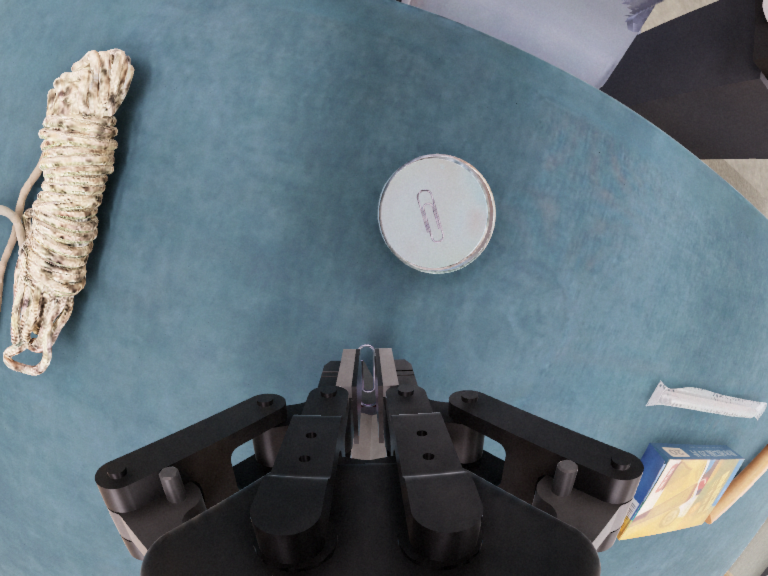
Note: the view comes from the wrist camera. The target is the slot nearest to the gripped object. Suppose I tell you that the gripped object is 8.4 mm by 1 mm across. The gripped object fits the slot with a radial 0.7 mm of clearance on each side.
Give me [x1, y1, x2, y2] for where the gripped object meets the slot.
[320, 340, 420, 440]
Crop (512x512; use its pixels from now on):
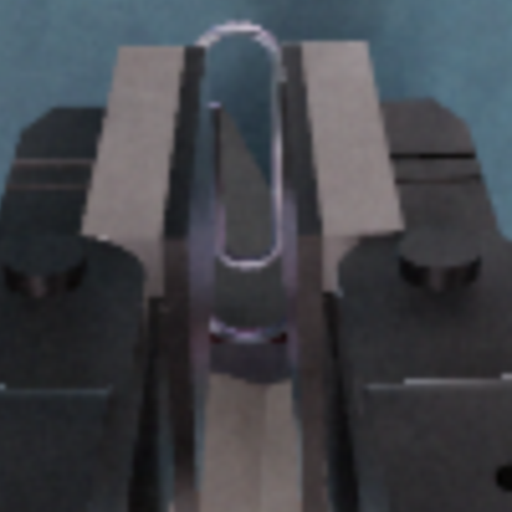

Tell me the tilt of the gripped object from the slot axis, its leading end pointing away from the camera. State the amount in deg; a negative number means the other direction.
-0.8

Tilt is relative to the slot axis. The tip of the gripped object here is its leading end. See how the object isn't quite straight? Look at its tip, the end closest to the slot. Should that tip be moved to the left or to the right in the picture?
Left

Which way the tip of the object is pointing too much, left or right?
It points too much to the right.

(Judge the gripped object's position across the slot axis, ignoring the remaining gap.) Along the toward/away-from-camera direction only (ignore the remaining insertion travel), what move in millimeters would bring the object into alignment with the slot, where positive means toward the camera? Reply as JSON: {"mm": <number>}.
{"mm": -1.5}

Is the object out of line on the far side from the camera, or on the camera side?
On the camera side, 1.5 mm.

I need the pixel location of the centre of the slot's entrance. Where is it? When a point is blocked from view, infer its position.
[257, 335]

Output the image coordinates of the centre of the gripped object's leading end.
[251, 343]

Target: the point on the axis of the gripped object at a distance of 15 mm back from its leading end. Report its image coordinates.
[246, 181]

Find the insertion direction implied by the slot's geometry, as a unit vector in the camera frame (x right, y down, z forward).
[-0.06, 0.97, 0.22]

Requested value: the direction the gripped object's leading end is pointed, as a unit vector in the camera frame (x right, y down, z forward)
[0.02, 0.98, 0.20]

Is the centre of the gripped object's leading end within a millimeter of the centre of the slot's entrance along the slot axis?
Yes

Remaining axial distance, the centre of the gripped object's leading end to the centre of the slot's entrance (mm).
0.1 mm

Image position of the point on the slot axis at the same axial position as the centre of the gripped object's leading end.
[257, 334]

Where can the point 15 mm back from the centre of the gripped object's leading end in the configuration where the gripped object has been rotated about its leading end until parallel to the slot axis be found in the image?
[259, 182]

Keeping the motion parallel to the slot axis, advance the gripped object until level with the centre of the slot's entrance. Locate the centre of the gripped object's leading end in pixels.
[251, 343]

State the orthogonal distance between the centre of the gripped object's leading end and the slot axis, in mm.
1.6
